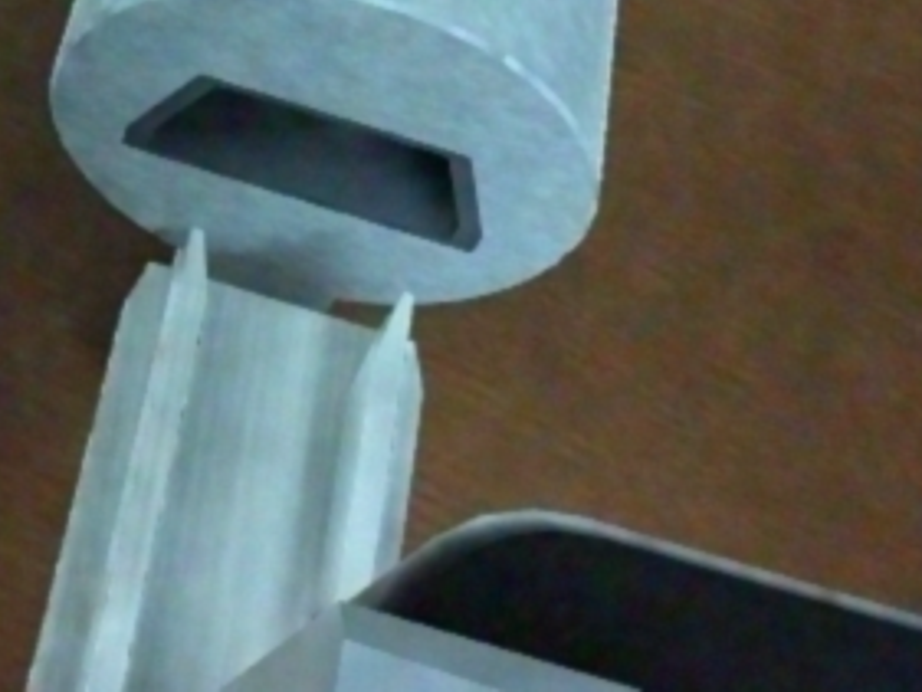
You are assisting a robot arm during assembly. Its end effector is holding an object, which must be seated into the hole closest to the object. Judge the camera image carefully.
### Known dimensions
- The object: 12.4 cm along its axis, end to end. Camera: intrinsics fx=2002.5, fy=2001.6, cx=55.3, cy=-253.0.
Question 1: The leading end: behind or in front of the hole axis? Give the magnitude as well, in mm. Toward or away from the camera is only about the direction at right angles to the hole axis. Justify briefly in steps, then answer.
Leading end at [289, 286], hole at [314, 158]
Gap along the axis ≈ 12.5 mm
Pushed straight in, it lands at [311, 178]
Its miss has a component of 20.6 px away from the viewer
Scale that way ≈ 5.36 px/mm
Offset = 20.6 / 5.36 = 3.8 mm
So: 3.8 mm behind
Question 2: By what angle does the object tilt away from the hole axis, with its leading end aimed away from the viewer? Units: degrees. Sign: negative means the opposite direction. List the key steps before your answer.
If it were straight, the object would be seen about 61° from end-on
It's seen about 62° from end-on
Its back end leans 62 - 61 = 1° away from the viewer, so its leading end points toward the viewer
So: -1
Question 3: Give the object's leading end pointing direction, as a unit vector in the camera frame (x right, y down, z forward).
[0.25, -0.71, 0.66]
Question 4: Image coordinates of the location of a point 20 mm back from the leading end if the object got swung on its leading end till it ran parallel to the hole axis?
[250, 479]
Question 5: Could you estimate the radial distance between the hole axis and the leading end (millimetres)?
3.8
